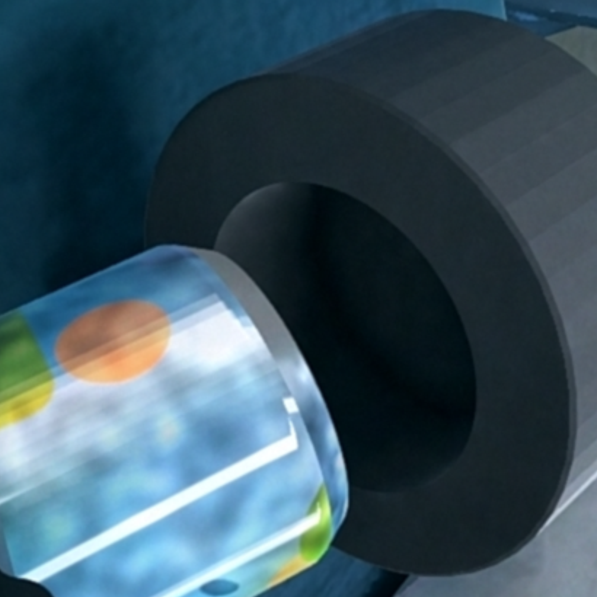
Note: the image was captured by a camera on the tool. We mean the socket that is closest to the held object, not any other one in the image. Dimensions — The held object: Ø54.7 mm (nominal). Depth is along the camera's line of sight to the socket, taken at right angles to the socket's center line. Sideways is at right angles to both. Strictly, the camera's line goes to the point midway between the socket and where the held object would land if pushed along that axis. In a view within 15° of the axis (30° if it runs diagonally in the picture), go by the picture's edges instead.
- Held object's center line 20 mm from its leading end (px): (156, 444)
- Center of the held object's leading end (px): (268, 388)
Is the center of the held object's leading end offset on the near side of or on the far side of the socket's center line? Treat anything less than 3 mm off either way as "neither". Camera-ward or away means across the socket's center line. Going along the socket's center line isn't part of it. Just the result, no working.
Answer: Near side
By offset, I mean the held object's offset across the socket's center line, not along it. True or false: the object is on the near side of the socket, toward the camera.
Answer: True
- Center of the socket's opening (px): (333, 344)
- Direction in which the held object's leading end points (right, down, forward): [0.85, -0.43, 0.30]
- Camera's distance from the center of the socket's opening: 22.3 cm
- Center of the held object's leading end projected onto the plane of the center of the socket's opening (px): (360, 328)
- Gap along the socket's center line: 23 mm
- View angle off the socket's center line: 49°
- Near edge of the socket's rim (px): (437, 274)
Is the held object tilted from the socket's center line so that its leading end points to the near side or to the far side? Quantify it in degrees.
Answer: 22° to the near side
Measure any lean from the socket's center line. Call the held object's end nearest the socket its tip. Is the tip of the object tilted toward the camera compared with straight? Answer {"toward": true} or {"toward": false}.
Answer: {"toward": true}
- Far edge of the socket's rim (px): (249, 400)
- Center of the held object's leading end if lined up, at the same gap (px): (243, 403)
